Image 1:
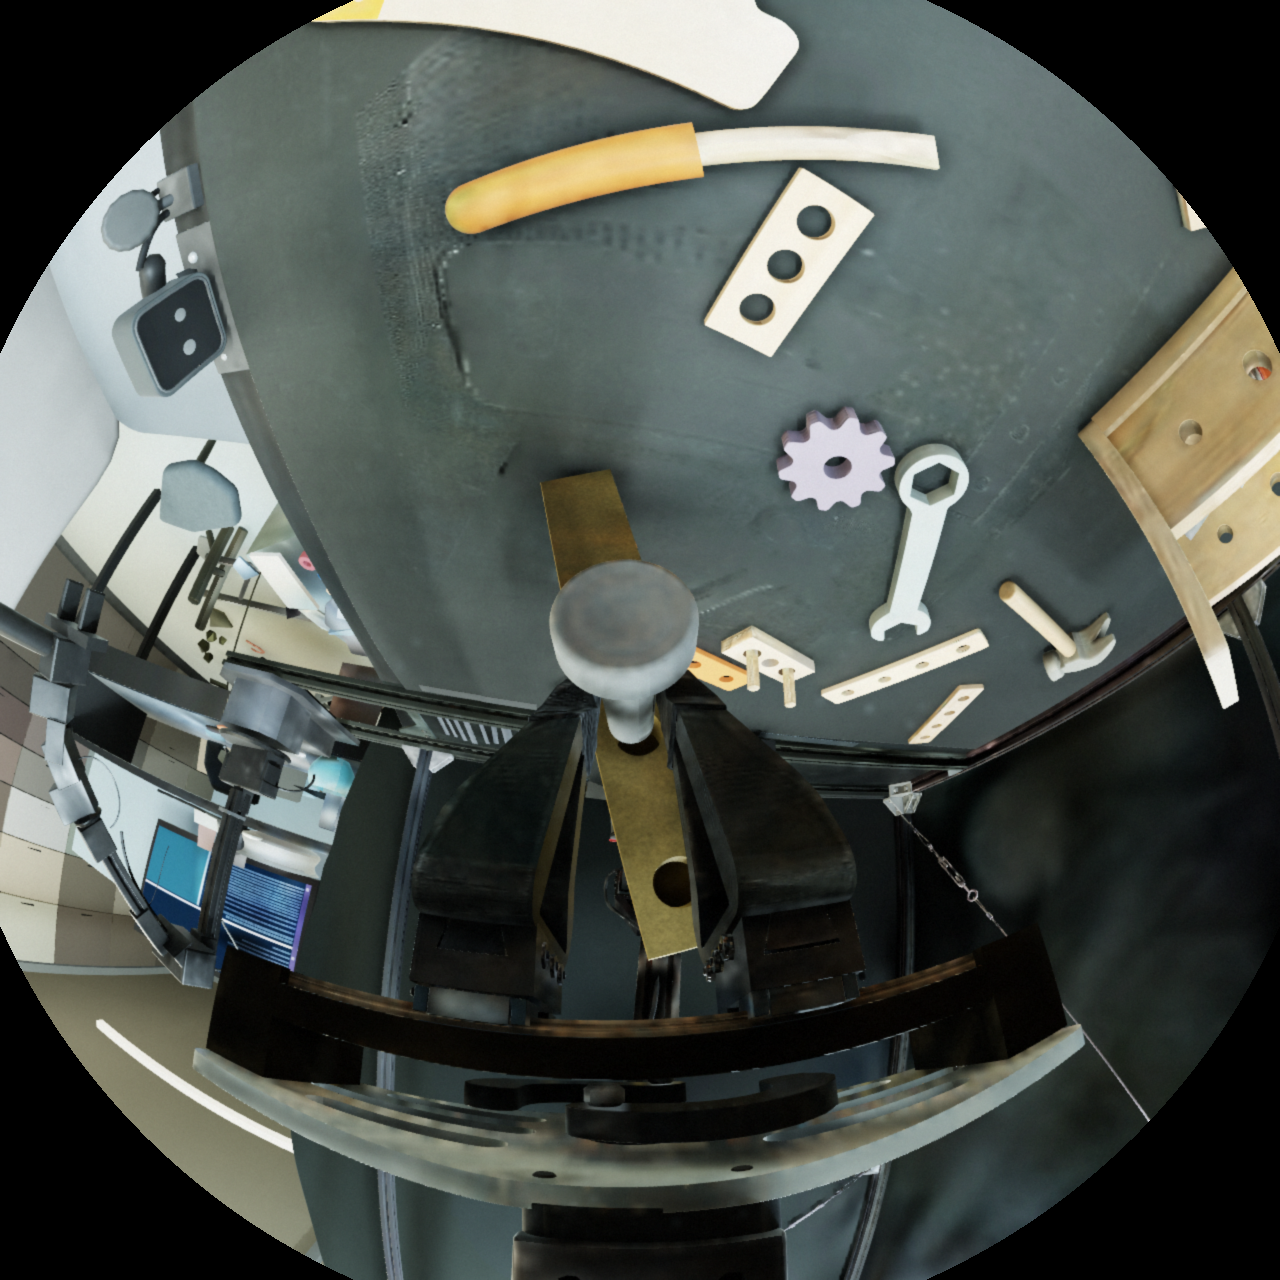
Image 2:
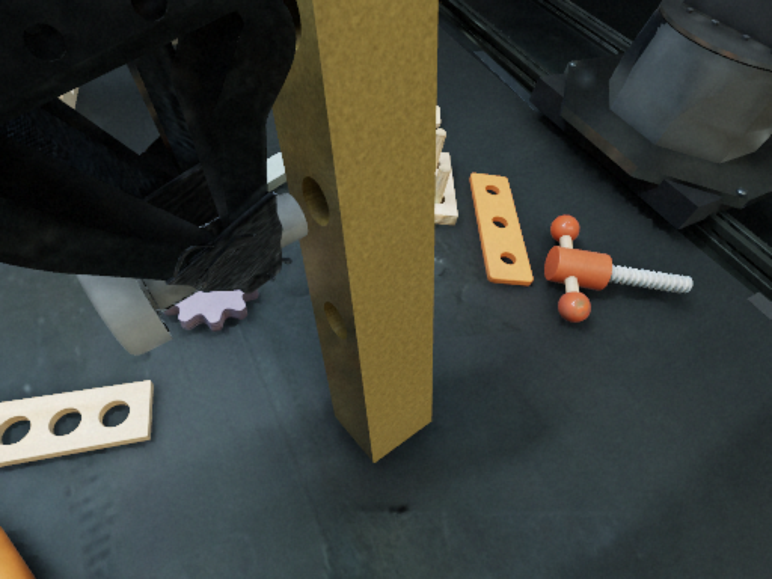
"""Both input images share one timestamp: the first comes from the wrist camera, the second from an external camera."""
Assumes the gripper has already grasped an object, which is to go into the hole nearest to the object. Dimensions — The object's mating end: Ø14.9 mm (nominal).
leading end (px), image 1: (631, 723)
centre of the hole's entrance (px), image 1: (638, 732)
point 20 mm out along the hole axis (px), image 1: (637, 708)
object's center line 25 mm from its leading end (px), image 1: (628, 682)
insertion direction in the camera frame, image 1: [0.00, 0.51, 0.86]
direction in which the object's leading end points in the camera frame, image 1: [0.01, 0.57, 0.82]
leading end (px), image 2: (296, 214)
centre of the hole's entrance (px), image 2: (315, 201)
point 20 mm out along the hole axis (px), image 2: (255, 223)
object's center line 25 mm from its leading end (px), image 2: (217, 250)
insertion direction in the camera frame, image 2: [0.79, -0.41, 0.45]
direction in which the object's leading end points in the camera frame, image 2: [0.79, -0.46, 0.40]
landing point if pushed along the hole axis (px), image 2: (319, 205)
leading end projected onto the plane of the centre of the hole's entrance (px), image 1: (631, 732)

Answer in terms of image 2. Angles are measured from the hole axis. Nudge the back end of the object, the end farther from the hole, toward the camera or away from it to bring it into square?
Toward the camera

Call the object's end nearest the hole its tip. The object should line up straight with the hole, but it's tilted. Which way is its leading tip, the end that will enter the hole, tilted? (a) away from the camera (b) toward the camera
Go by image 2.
b

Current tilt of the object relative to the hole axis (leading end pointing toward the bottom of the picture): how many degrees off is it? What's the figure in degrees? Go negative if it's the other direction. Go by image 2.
-3

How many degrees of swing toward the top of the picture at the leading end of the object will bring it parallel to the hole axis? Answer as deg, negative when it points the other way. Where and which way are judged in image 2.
-3

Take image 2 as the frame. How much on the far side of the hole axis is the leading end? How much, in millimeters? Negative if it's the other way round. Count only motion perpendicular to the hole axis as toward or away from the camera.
-2

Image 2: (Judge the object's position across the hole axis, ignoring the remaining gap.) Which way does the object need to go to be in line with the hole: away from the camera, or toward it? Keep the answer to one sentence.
It needs to go away from the camera.

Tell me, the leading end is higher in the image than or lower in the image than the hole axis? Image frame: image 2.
lower

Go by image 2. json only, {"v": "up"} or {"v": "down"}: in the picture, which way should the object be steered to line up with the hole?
{"v": "up"}

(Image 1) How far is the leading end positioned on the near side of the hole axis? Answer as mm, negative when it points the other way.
0
